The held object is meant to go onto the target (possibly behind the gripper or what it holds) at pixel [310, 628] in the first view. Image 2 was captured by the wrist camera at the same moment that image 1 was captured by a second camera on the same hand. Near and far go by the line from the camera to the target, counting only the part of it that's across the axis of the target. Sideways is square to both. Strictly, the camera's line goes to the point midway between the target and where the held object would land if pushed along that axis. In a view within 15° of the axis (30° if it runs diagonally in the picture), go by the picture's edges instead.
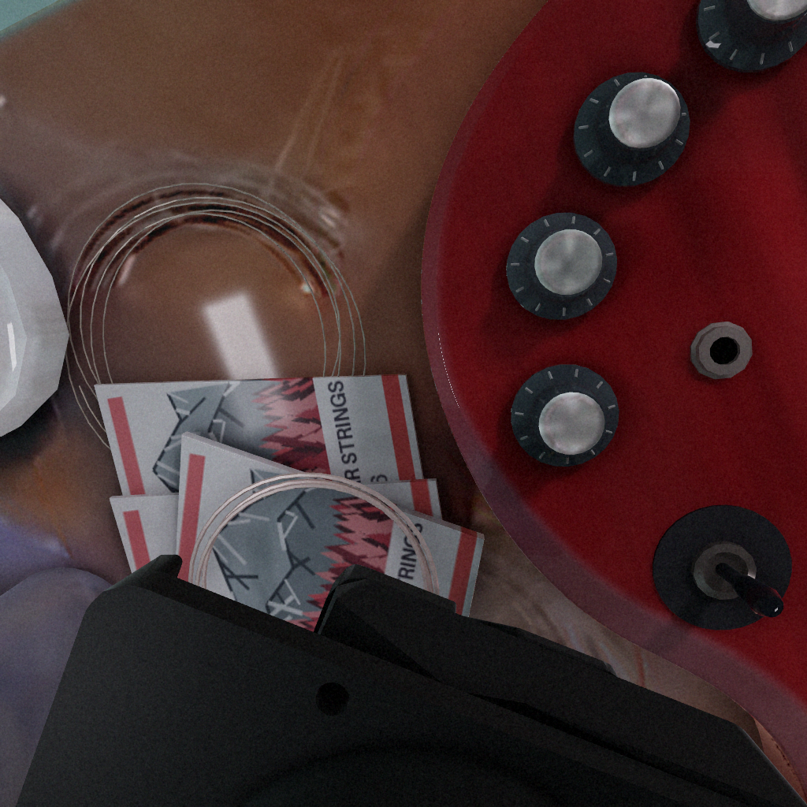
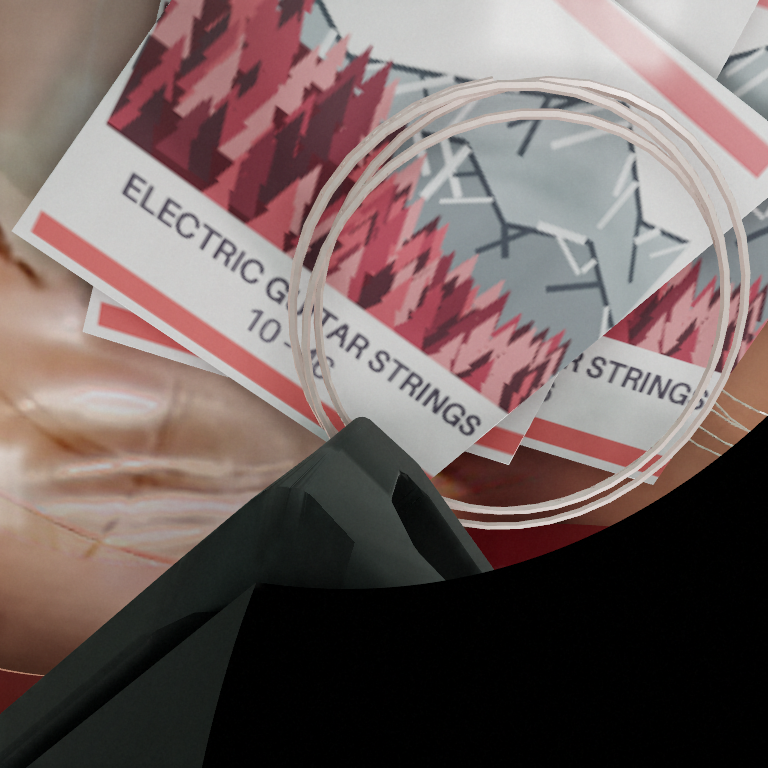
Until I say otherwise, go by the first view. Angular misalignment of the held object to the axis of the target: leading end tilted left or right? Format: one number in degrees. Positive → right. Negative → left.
1

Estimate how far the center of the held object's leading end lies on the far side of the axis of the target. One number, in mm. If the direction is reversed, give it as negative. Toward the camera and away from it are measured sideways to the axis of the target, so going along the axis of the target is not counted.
-25

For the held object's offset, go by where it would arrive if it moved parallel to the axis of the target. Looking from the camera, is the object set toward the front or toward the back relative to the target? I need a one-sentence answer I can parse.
It is set toward the front.
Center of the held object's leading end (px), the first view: (309, 593)
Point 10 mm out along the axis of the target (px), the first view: (303, 645)
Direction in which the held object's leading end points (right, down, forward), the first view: [0.09, -0.15, 0.98]
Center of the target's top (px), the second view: (392, 197)
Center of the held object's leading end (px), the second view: (513, 319)
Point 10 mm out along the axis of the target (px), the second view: (390, 200)
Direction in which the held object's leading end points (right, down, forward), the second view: [0.03, -0.35, 0.93]
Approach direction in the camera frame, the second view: [0.05, -0.35, 0.94]
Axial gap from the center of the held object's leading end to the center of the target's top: 25 mm
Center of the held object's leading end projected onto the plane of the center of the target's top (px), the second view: (493, 287)
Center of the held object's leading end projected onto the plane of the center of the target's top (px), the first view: (327, 556)

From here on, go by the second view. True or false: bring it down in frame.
False

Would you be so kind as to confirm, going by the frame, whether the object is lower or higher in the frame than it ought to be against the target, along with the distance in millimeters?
Lower, 17 mm
